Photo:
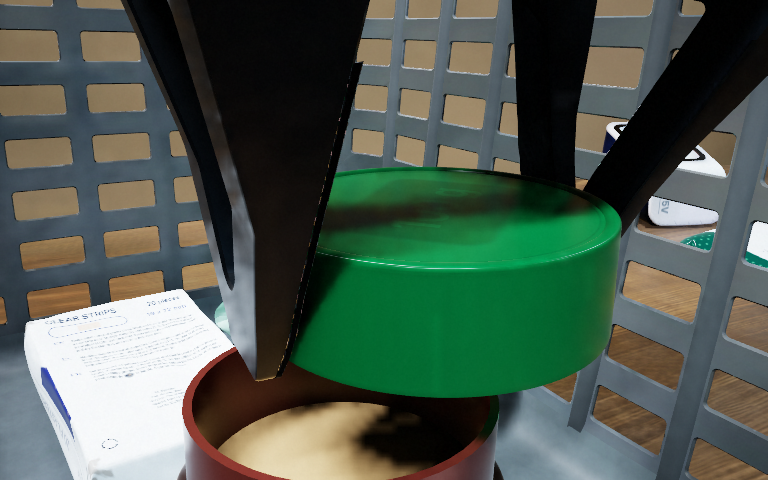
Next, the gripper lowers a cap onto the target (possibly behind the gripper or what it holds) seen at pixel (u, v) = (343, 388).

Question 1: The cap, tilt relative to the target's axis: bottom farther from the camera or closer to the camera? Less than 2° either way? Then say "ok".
ok
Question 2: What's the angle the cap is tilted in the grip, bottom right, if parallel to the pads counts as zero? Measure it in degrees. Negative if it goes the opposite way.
-1
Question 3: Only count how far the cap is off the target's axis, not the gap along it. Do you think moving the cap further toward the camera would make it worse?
No
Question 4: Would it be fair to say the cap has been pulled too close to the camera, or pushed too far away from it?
pushed
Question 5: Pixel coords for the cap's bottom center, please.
(430, 304)
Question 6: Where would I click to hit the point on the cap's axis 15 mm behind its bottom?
(433, 231)
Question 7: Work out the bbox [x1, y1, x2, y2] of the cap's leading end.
[256, 248, 610, 397]
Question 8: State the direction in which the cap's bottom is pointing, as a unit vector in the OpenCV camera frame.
[-0.01, 0.95, 0.32]
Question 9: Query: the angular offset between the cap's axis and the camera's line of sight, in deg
66
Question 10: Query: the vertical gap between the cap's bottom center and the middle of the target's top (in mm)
14.7
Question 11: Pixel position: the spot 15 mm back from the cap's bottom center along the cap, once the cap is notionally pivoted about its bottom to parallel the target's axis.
(434, 231)
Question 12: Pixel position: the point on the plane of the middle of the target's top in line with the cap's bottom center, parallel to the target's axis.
(427, 371)
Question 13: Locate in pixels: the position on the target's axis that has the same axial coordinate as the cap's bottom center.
(343, 318)
